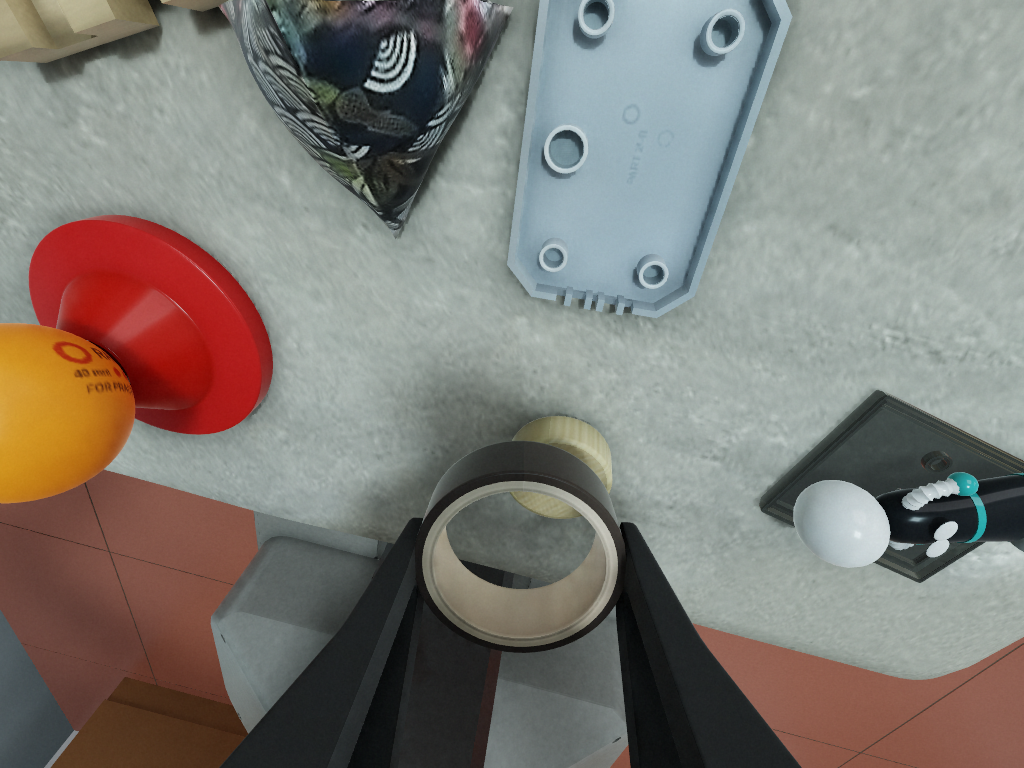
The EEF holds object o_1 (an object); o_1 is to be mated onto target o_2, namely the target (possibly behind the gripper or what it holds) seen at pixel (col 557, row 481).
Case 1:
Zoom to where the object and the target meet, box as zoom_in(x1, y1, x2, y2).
zoom_in(370, 380, 640, 650)
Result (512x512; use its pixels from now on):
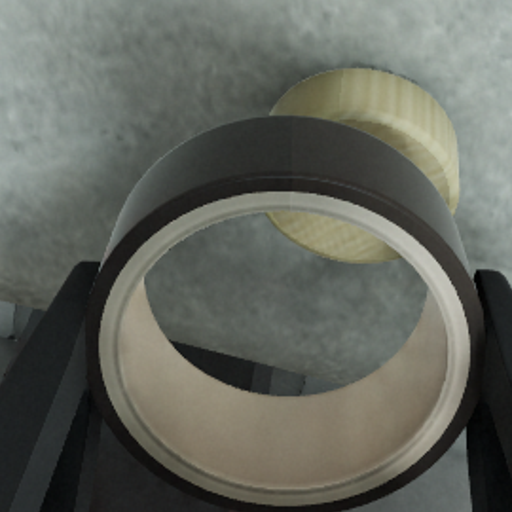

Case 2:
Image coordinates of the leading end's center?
(285, 276)

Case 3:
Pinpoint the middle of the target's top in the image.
(355, 193)

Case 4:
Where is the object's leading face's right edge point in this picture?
(462, 294)

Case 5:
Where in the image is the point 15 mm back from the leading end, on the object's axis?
(283, 347)

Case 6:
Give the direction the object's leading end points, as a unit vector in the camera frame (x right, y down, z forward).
[0.03, -0.29, 0.96]

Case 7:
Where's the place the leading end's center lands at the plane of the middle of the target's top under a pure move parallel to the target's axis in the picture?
(301, 176)

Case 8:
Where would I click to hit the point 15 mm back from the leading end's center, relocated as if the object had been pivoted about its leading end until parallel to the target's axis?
(270, 369)

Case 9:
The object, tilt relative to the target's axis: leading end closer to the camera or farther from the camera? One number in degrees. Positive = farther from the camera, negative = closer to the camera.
15

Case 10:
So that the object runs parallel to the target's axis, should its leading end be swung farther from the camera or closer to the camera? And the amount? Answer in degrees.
closer, 15°

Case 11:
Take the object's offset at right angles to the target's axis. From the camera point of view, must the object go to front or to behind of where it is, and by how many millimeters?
To behind, 2 mm

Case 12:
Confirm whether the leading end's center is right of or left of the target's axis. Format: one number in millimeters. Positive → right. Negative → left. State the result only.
-9

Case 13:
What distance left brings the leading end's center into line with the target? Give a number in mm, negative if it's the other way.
-9

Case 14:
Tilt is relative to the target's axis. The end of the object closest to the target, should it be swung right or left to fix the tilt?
It should be swung right.

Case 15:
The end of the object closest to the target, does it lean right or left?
It leans left.
